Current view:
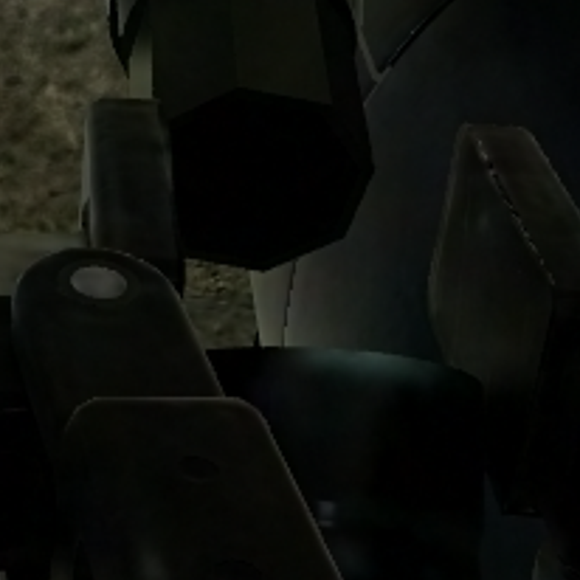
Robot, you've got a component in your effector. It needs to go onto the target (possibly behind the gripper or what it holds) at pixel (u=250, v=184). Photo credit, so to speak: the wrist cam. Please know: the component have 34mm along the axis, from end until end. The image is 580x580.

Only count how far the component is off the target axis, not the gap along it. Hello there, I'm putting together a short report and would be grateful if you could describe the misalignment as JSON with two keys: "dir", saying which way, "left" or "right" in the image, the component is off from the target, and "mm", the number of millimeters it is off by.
{"dir": "right", "mm": 3}

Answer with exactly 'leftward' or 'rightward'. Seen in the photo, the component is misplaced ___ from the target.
rightward

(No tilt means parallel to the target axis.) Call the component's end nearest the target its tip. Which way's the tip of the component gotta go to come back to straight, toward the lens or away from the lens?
Away

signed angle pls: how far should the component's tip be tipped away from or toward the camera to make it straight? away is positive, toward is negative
+32°

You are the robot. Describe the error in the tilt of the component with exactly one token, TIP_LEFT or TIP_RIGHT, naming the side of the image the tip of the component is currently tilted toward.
TIP_RIGHT

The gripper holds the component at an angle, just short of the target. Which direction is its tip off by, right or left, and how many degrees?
Right, 8 degrees

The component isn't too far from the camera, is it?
No, it isn't.

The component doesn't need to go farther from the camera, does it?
Yes, it does.

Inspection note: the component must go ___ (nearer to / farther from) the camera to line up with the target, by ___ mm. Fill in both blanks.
Farther from, 2 mm
